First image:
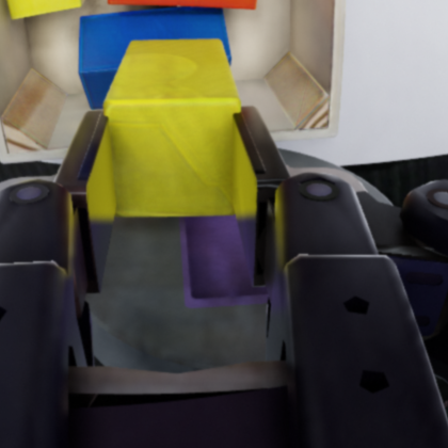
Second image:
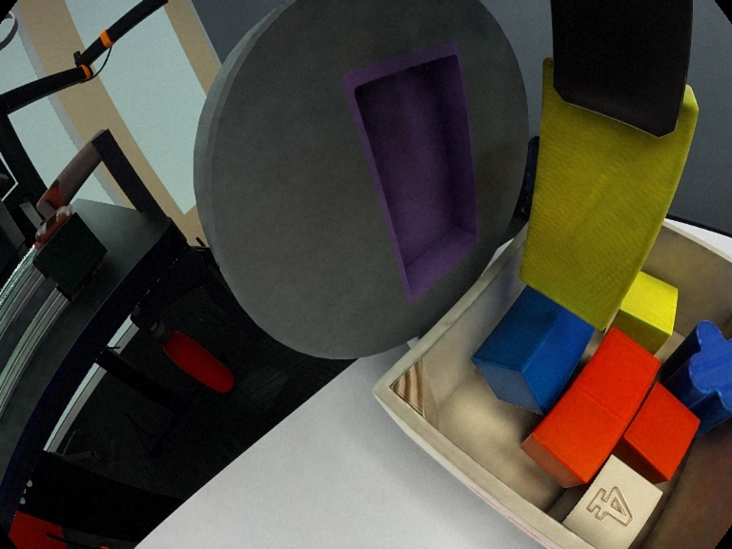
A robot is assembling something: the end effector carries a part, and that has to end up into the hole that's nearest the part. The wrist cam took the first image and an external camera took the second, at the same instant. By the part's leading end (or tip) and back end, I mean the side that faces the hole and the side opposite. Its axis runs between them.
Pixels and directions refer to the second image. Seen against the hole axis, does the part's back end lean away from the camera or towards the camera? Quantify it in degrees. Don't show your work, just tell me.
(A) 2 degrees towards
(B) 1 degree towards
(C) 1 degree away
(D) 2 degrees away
D
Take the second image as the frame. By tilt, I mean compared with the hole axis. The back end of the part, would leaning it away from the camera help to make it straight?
No
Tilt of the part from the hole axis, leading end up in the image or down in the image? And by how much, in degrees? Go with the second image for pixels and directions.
3 degrees up
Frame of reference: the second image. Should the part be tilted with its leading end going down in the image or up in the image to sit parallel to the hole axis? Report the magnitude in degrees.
3 degrees down
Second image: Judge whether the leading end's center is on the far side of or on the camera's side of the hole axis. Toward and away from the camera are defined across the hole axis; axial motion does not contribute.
far side
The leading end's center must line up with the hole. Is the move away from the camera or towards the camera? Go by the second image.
towards
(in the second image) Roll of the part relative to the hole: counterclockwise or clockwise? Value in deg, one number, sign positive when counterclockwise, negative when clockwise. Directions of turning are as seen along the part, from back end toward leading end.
-3
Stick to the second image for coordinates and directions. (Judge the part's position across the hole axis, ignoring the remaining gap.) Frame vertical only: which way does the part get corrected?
Toward the bottom
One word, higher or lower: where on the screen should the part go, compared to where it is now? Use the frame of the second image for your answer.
lower
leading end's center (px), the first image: [176, 162]
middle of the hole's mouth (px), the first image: [238, 225]
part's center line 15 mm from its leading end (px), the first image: [175, 113]
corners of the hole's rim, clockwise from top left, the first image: [181, 176], [271, 173], [314, 290], [191, 298]
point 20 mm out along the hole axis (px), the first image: [241, 171]
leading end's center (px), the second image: [555, 168]
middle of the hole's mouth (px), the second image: [435, 182]
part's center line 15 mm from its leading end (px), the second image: [609, 191]
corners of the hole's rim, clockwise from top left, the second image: [352, 87], [456, 54], [477, 238], [411, 296]
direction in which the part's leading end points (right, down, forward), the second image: [-0.61, -0.48, 0.63]
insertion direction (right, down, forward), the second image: [-0.59, -0.44, 0.67]
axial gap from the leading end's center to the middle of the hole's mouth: 25.8 mm
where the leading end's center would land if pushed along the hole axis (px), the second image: [475, 145]
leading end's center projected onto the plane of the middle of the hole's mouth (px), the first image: [178, 235]
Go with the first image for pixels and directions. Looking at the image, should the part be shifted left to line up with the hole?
No
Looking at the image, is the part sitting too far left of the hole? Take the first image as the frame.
Yes
